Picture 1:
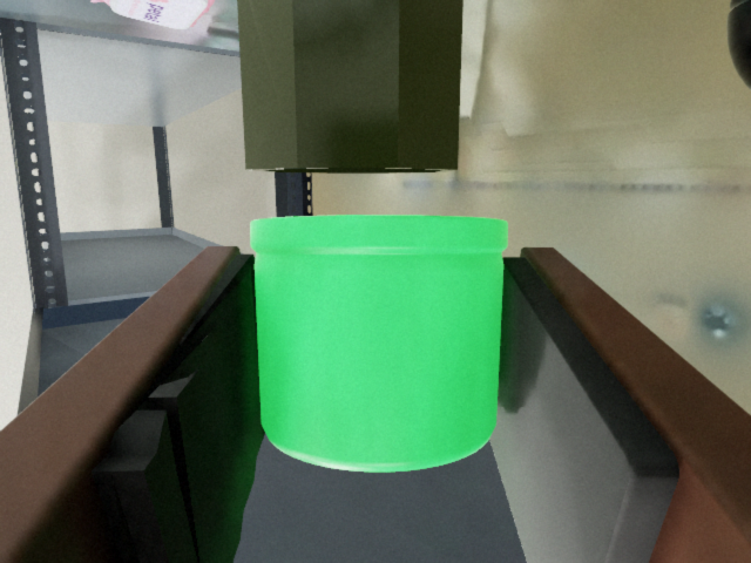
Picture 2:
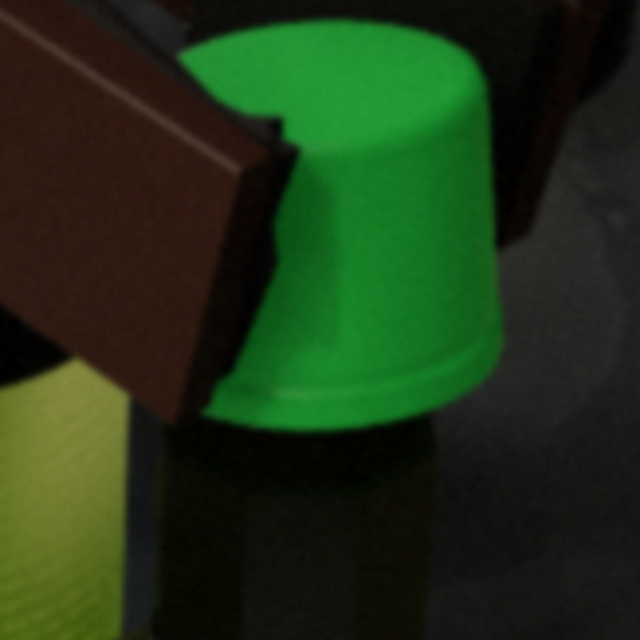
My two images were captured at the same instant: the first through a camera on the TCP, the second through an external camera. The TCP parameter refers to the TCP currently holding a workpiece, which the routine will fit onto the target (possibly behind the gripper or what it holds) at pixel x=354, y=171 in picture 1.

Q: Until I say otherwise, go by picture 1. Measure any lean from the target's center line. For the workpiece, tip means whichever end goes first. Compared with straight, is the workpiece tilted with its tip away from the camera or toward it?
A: It's tilted with its tip away from the camera.
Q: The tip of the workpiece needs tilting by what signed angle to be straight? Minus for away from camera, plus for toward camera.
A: +7°
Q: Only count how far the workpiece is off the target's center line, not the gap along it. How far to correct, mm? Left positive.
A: 2.9 mm
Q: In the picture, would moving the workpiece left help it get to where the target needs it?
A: Yes
